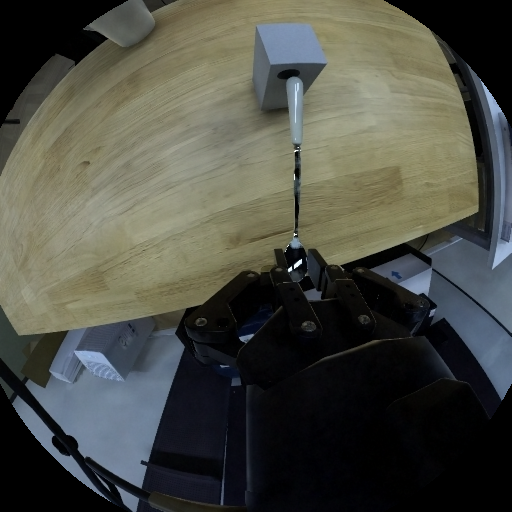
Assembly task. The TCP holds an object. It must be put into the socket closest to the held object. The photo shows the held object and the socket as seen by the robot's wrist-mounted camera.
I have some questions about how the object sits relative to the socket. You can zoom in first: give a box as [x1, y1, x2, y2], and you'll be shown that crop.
[230, 40, 330, 140]
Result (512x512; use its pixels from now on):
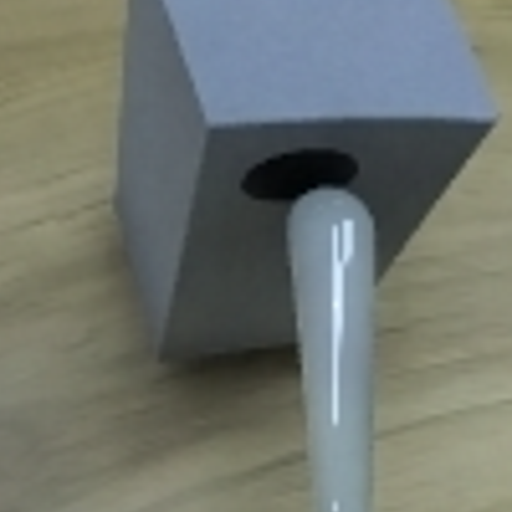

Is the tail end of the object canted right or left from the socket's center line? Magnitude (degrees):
Left, 11°

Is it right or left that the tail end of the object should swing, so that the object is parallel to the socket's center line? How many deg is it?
Right, 11°

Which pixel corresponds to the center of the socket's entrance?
[300, 176]

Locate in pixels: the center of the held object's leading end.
[328, 190]

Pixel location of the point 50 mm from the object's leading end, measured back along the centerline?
[341, 466]

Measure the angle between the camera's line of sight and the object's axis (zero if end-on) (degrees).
62°

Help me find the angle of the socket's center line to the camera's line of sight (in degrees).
62°

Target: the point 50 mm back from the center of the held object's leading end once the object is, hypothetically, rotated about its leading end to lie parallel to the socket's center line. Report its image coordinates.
[406, 462]

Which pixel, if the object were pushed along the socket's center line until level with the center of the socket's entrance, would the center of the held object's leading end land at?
[324, 178]
